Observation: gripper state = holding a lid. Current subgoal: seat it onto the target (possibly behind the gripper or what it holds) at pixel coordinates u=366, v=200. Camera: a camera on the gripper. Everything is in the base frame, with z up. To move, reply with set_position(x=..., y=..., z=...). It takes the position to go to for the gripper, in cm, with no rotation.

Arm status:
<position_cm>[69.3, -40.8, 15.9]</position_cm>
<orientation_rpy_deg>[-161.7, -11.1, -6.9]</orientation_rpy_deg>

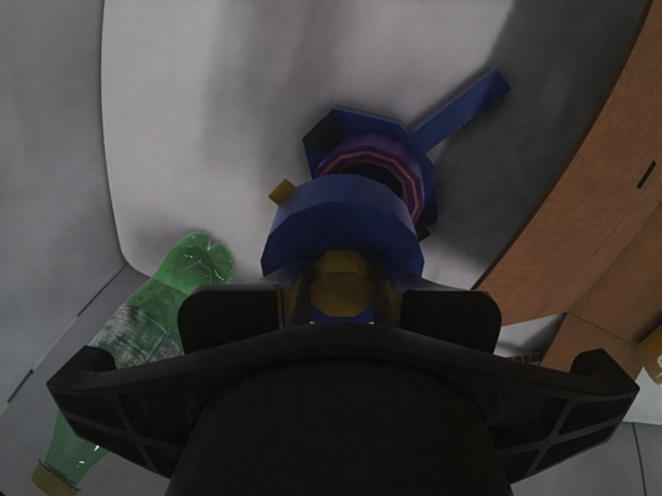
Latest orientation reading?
[-161.7, -11.1, -6.9]
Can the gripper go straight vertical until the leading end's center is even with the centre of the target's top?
set_position(x=69.3, y=-40.8, z=13.3)
